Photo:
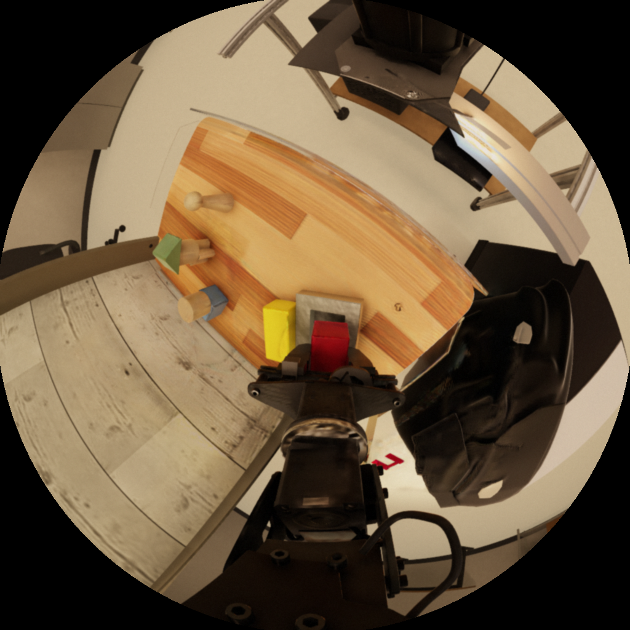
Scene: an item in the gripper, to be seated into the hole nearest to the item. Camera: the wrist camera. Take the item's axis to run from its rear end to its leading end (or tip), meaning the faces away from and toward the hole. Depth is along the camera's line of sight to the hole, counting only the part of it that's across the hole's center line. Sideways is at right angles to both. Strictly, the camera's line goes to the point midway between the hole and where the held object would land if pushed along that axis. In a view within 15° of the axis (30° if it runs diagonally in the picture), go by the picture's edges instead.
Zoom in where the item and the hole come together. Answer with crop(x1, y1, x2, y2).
crop(270, 290, 410, 430)
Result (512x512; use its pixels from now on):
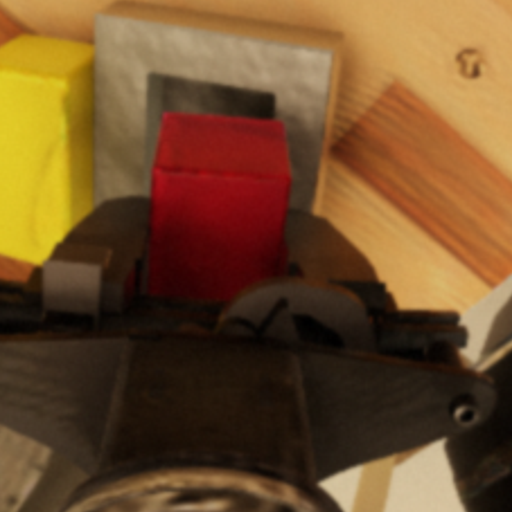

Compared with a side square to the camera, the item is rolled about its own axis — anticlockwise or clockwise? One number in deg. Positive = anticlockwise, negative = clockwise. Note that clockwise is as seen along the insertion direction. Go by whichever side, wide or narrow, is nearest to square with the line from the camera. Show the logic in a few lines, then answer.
Across its leading end, its midline runs from (157, 219) to (271, 228)
Square to the camera, that would run from (157, 221) to (271, 226)
So it's rolled about 2° clockwise
Answer: -2

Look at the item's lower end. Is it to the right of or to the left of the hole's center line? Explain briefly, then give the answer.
Leading end at (214, 223), hole at (202, 196)
Gap along the axis ≈ 9.5 mm
Pushed straight in, it lands at (224, 206)
Its miss has a component of 24.1 px to the right
Scale that way ≈ 3.77 px/mm
Offset = 24.1 / 3.77 = 6.4 mm
Answer: right

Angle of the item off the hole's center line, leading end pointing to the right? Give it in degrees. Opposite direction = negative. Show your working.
Leading end at (214, 223)
20 mm back along its center line: (211, 268)
If it were straight, that would be at (188, 264)
The difference has a component of 21.3 px to the right
At about 4.27 px/mm, that's 21.3 / 4.27 = 5.0 mm
Its rear end leans asin(5.0 / 20) = 14° that way, so its leading end points to the left
Answer: -14
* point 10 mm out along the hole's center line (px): (190, 214)
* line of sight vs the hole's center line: 33°
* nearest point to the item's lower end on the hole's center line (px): (190, 213)
